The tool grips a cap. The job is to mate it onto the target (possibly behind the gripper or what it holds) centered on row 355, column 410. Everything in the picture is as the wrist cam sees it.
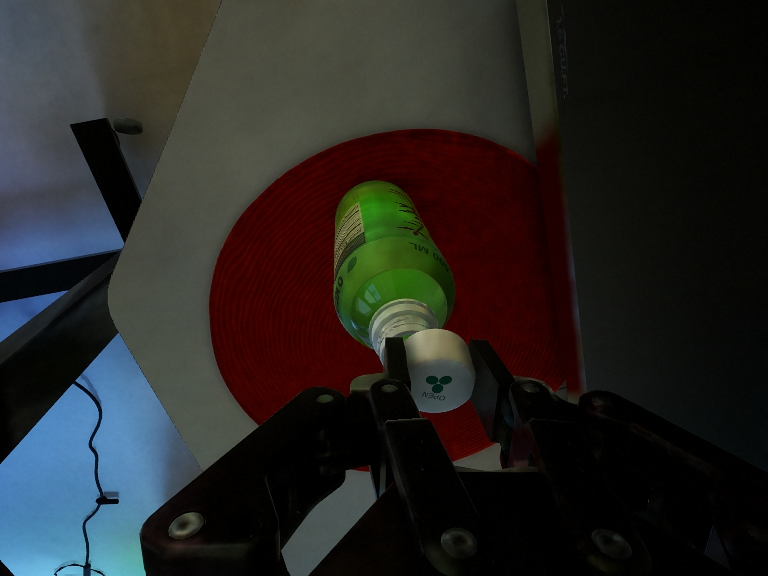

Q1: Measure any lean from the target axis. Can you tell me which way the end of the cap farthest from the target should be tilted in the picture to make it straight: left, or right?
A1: Right

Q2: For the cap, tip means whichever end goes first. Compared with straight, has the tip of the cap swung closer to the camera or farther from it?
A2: closer

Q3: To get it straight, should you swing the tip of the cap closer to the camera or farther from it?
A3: farther

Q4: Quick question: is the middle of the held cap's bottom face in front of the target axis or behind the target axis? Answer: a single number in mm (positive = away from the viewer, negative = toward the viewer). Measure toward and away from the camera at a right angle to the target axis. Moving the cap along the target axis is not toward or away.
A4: -1

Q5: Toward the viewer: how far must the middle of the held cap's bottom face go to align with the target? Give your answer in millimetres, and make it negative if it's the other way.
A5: -1

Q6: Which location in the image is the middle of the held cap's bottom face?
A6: [432, 356]

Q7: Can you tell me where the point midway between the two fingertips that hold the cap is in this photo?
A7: [433, 361]

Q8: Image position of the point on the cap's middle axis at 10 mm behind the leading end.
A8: [435, 373]

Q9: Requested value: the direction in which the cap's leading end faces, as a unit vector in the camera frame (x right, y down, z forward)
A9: [-0.03, -0.53, 0.85]

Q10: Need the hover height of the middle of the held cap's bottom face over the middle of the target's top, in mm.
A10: 5

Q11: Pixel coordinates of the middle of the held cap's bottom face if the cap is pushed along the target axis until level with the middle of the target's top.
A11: [429, 348]

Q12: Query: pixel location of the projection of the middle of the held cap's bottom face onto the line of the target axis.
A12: [412, 363]
